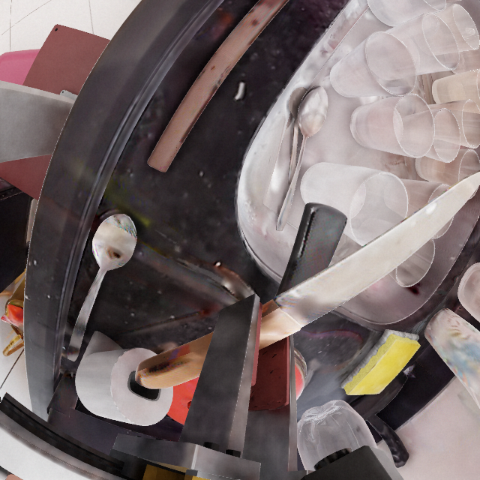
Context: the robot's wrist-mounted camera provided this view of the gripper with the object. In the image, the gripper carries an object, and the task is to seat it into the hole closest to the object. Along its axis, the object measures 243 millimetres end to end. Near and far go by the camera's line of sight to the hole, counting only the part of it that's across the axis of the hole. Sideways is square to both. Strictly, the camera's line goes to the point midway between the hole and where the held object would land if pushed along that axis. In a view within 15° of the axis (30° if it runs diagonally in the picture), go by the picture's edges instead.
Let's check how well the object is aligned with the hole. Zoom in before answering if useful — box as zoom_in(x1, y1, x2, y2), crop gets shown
zoom_in(70, 280, 230, 440)
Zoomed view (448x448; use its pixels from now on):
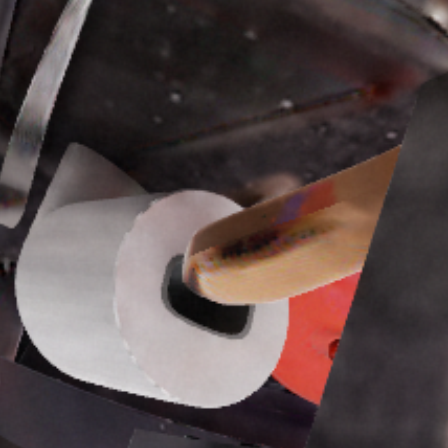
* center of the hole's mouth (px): (210, 298)
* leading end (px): (207, 276)
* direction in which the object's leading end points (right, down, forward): [-0.79, 0.55, 0.27]
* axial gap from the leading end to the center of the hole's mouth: 9 mm
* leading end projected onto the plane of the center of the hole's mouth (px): (185, 277)

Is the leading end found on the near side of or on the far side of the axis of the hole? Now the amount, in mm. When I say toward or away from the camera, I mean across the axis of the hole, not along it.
near side, 8 mm

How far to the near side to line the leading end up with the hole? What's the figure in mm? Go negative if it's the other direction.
-8

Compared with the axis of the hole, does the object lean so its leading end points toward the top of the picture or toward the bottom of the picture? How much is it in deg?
down, 12°
